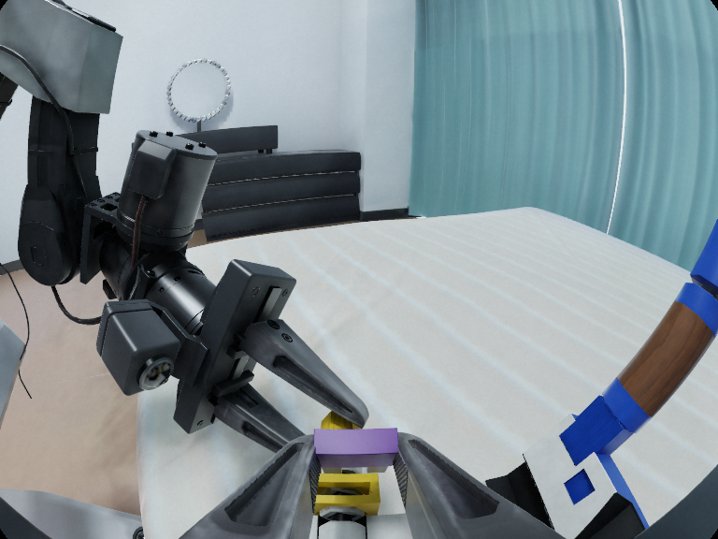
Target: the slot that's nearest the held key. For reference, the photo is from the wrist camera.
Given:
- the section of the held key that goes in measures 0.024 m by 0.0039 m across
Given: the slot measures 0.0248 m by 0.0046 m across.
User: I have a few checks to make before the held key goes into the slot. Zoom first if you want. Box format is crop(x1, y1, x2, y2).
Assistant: crop(280, 370, 440, 530)
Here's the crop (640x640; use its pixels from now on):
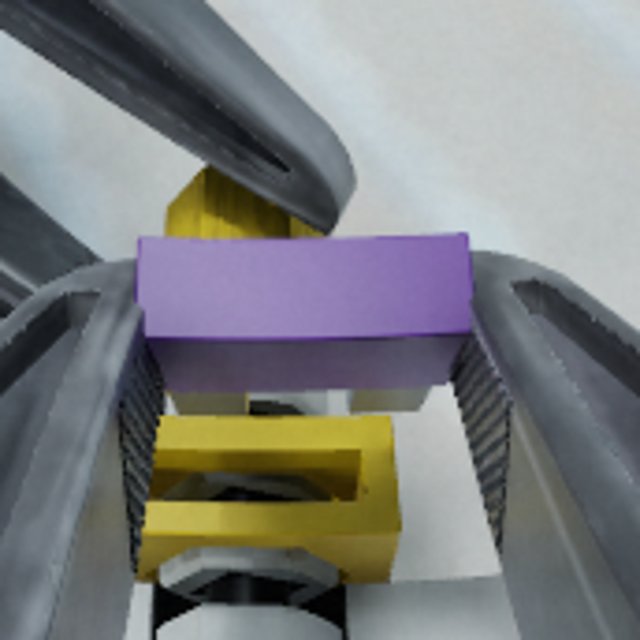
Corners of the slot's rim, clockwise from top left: (131, 448), (362, 450), (365, 500), (128, 499)
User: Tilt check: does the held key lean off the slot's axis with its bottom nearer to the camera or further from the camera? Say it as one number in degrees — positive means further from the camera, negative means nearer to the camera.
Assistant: 16
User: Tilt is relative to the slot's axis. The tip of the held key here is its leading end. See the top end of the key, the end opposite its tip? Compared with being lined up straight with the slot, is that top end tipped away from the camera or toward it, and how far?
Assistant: Toward the camera, 16 degrees.
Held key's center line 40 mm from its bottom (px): (304, 297)
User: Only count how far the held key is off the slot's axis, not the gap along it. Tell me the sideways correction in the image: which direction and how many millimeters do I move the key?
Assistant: Left, 5 mm
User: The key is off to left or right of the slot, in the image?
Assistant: Right
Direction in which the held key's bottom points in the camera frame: [-0.03, 0.76, 0.65]
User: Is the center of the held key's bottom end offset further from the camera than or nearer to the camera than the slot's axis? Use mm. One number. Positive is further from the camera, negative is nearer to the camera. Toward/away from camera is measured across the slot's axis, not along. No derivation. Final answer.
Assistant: 3
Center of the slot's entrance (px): (246, 476)
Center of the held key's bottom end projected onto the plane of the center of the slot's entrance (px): (295, 450)
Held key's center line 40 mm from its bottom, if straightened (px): (307, 169)
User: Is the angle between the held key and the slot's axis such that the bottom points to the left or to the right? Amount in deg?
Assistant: 0°
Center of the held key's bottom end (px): (297, 403)
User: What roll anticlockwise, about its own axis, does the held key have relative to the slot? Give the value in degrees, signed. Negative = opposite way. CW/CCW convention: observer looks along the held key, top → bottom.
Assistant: 0
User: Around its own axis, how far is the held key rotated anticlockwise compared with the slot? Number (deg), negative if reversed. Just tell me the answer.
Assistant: 0
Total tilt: 16°
